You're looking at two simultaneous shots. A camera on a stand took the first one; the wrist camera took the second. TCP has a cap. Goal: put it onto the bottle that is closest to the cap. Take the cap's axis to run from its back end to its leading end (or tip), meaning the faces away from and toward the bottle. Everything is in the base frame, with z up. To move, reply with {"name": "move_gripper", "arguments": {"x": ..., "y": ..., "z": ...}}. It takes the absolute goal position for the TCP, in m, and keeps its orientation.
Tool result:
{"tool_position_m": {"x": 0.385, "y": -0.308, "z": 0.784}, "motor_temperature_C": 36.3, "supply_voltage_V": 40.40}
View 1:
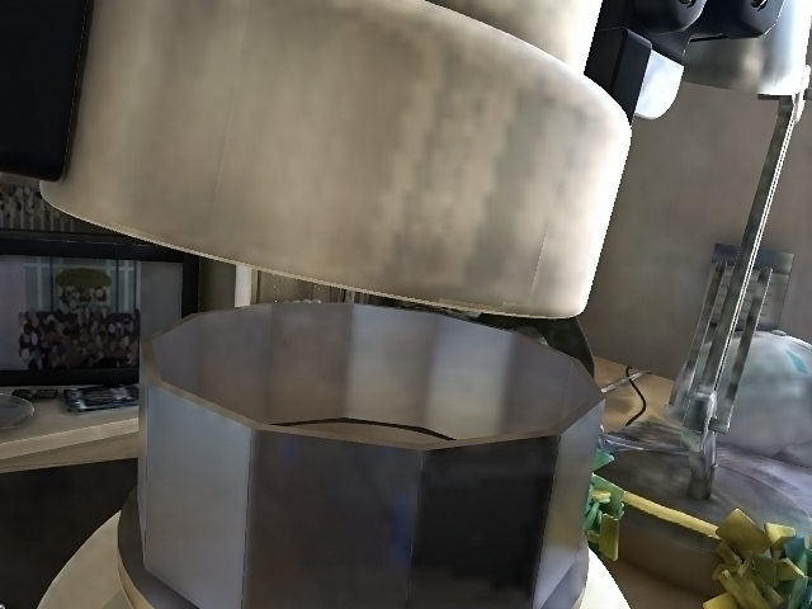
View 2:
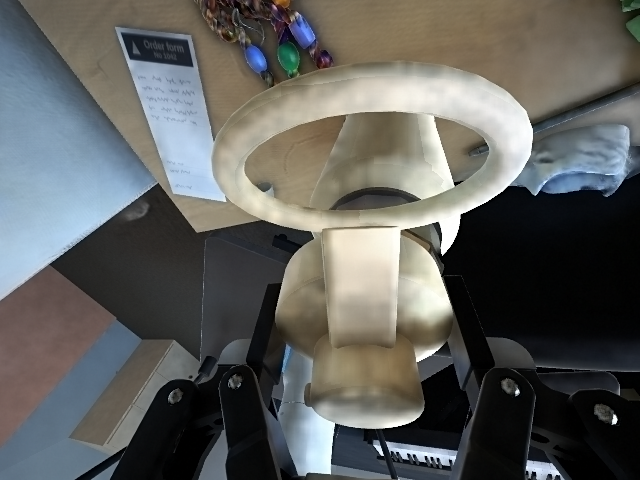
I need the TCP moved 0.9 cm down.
{"name": "move_gripper", "arguments": {"x": 0.385, "y": -0.308, "z": 0.775}}
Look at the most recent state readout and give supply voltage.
40.40 V
